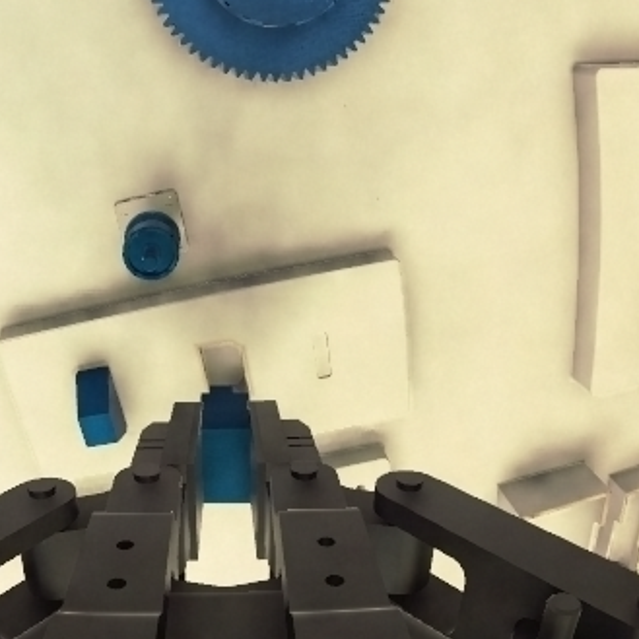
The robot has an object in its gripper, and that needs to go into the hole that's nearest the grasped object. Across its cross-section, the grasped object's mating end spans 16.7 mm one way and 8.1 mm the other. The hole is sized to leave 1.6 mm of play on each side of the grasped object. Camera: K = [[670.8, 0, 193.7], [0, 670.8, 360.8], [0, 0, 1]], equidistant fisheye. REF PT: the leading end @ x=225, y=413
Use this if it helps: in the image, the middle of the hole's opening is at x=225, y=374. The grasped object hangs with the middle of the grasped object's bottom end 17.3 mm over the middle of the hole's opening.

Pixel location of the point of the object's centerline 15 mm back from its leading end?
x=226, y=443
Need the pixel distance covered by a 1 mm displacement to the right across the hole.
3.5
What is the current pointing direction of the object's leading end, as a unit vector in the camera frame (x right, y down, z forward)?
[0.03, -0.42, 0.91]
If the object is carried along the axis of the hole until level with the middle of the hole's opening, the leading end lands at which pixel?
x=220, y=382
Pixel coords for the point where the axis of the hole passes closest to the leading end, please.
x=231, y=404
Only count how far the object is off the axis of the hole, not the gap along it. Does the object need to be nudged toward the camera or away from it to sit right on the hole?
Toward it
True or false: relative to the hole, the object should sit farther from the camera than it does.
False
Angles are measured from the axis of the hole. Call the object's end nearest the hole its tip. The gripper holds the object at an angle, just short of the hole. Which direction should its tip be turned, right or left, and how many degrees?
Left, 4 degrees
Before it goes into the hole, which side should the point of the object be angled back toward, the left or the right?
It should be angled back toward the left.
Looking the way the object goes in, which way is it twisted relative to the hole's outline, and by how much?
Clockwise, 10°
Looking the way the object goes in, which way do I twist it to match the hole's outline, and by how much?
Counterclockwise, 10°
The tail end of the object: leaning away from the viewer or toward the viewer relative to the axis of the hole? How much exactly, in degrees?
2 degrees toward
